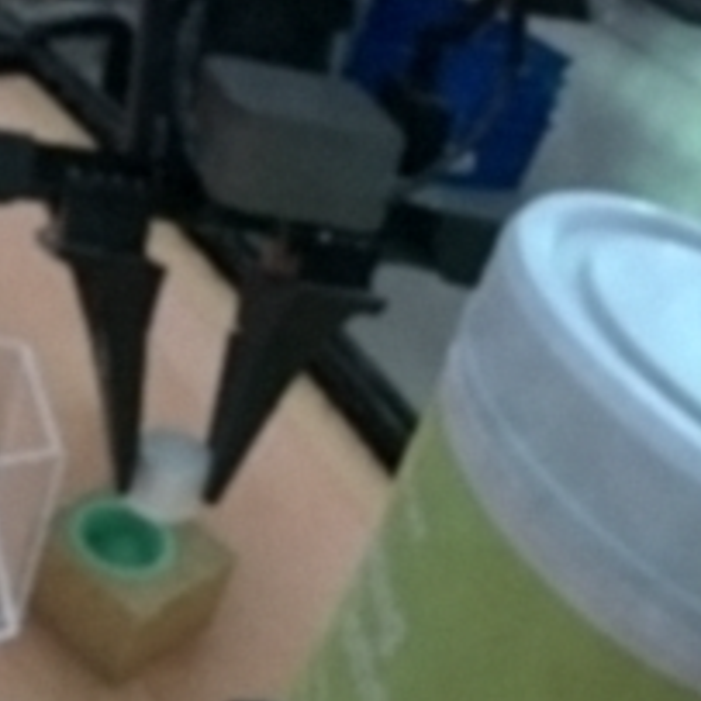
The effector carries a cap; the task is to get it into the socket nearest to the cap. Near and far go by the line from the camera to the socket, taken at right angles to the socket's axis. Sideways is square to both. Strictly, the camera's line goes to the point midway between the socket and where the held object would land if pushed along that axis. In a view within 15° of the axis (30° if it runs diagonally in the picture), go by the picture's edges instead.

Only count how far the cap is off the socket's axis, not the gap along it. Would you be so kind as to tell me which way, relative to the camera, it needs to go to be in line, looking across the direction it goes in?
Away from the camera
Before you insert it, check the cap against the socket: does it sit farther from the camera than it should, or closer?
Closer
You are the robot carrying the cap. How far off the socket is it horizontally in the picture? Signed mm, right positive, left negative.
+6.8 mm
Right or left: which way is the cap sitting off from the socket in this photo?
right
